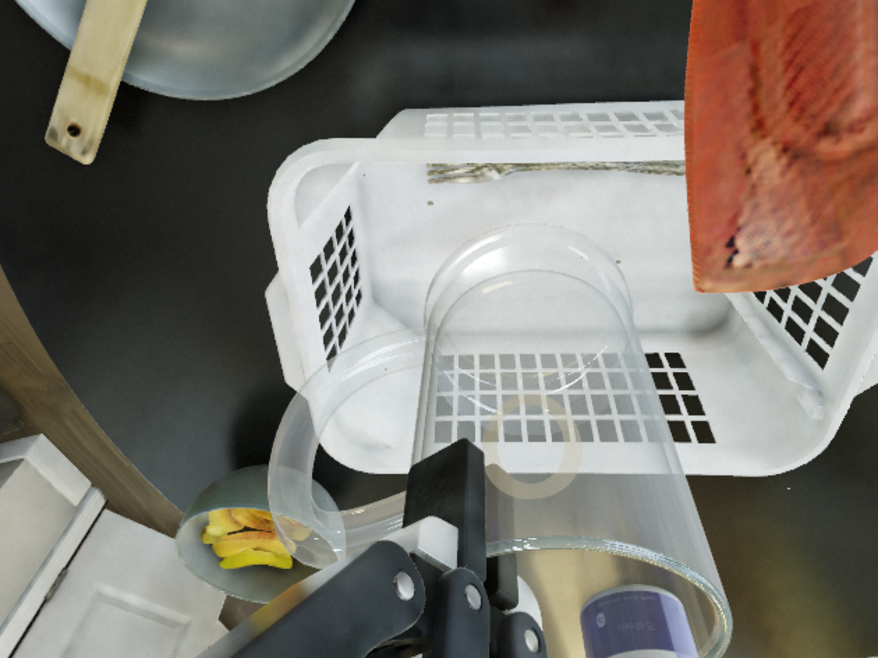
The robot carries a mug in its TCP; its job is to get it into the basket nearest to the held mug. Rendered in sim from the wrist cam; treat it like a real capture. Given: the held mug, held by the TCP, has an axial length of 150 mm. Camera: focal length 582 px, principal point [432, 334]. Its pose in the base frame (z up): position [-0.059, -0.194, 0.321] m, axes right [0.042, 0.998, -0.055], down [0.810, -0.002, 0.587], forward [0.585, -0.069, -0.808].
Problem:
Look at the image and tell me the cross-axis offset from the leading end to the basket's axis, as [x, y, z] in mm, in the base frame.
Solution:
[17.9, 27.9, 0.0]

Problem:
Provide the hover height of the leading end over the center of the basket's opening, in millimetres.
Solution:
2.5 mm

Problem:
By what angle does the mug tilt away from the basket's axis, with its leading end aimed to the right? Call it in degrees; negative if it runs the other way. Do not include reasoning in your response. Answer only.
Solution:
+1

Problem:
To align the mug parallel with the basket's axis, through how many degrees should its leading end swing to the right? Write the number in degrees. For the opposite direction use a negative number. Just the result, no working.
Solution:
-1

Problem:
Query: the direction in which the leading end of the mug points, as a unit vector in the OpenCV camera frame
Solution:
[0.07, -0.60, 0.80]

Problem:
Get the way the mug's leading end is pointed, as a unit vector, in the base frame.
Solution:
[-0.02, 0.02, -1.00]

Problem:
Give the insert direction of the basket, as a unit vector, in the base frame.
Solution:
[0.00, 0.00, -1.00]

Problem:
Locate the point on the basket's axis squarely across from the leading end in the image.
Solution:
[581, 343]

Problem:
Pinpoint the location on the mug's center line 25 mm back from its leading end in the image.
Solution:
[527, 345]

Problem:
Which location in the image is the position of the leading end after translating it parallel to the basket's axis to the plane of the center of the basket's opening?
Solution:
[524, 309]

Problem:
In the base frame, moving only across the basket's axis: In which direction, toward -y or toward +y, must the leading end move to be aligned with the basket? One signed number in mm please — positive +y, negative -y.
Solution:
+27.9

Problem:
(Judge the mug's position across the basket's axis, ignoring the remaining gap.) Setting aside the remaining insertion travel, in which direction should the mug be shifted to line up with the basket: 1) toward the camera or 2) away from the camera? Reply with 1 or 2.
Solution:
2

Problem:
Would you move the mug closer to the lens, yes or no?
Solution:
No

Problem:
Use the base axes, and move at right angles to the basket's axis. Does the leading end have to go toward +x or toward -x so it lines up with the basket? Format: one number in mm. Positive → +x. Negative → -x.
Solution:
+17.9

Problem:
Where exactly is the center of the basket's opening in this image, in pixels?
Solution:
[580, 340]

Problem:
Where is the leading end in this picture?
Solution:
[524, 312]

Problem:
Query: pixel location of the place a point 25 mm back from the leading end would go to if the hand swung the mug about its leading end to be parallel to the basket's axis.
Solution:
[529, 344]

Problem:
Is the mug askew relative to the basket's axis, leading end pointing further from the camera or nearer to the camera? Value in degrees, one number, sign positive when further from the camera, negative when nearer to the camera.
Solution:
-1
